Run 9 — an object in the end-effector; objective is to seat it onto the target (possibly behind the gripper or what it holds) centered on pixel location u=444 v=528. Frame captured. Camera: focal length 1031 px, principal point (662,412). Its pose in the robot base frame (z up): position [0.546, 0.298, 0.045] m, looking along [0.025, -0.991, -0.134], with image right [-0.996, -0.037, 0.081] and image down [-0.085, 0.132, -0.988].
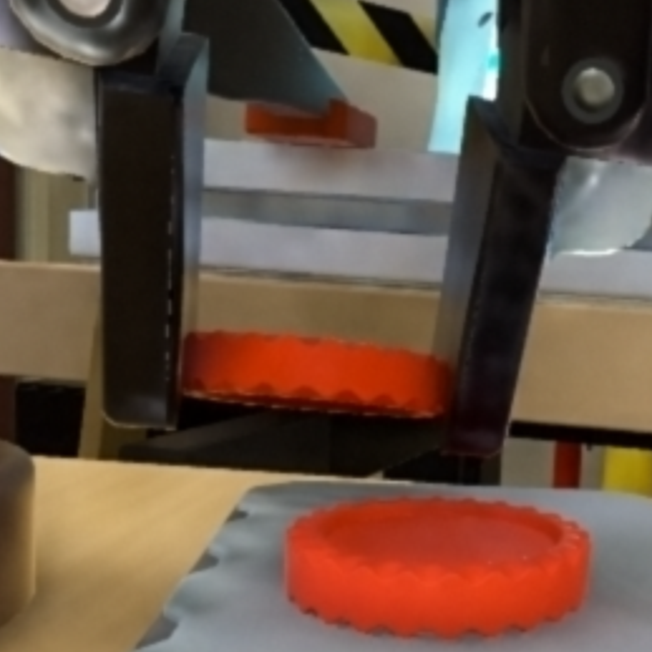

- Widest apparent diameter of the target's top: 305 px
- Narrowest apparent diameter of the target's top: 77 px
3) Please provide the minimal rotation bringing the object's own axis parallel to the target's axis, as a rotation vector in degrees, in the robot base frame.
[-12, -1, 0]
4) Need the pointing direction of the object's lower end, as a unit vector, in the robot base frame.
[-0.02, 0.20, -0.98]
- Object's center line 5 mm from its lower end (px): (319,363)
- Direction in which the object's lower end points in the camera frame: [-0.07, 1.00, -0.07]
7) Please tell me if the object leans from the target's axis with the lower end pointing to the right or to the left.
Left
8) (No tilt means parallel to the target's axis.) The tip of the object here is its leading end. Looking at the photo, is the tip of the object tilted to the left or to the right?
To the left.
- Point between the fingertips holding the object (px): (314,411)
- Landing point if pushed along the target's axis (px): (312,492)
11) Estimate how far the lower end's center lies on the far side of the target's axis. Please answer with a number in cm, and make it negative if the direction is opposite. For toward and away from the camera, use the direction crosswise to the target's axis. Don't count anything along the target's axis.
1.62
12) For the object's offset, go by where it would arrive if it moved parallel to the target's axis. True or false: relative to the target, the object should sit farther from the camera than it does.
False
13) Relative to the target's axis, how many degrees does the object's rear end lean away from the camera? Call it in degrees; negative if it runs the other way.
11
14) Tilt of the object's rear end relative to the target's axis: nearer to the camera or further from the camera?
Further
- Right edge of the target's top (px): (590,530)
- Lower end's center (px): (315,405)
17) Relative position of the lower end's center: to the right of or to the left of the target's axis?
Left
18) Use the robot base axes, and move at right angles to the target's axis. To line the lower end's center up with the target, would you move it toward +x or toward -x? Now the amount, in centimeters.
-x, 1.87 cm
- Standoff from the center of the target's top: 1.05 cm
